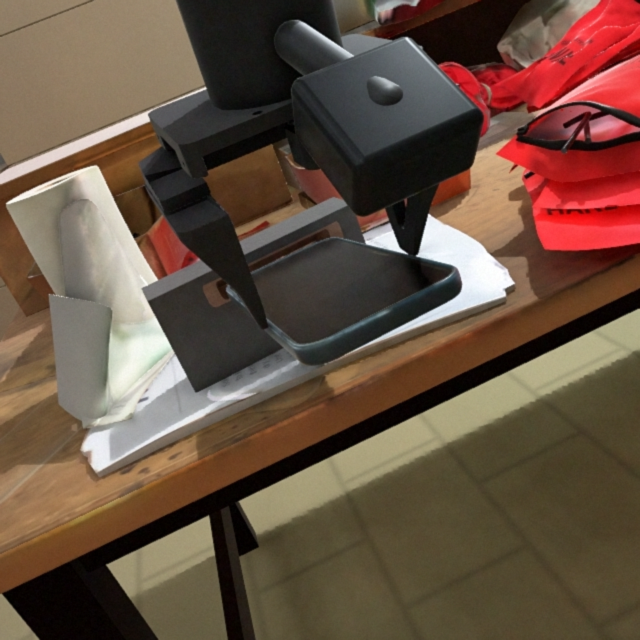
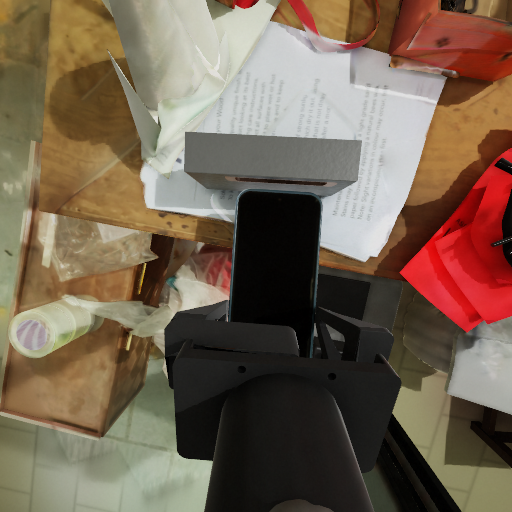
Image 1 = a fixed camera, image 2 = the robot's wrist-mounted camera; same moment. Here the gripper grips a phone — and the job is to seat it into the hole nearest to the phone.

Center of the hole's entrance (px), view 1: [276, 264]
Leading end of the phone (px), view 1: [280, 266]
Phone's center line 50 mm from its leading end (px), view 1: [303, 277]
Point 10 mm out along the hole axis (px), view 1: [280, 267]
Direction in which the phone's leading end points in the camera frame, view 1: [-0.33, -0.20, 0.92]
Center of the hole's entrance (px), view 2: [280, 181]
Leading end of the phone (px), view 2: [279, 191]
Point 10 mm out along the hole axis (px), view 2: [279, 192]
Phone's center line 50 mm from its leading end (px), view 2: [276, 244]
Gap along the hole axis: 8.6 mm
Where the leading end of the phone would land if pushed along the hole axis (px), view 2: [280, 181]
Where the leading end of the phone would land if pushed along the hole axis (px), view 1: [276, 263]

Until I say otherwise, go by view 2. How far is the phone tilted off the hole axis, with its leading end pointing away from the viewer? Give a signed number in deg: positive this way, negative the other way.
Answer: +5.4

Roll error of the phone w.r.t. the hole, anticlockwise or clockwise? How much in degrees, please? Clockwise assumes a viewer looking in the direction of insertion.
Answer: Clockwise, 1.1°

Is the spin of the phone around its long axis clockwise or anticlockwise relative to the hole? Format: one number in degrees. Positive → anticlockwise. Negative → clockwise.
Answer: -1.1
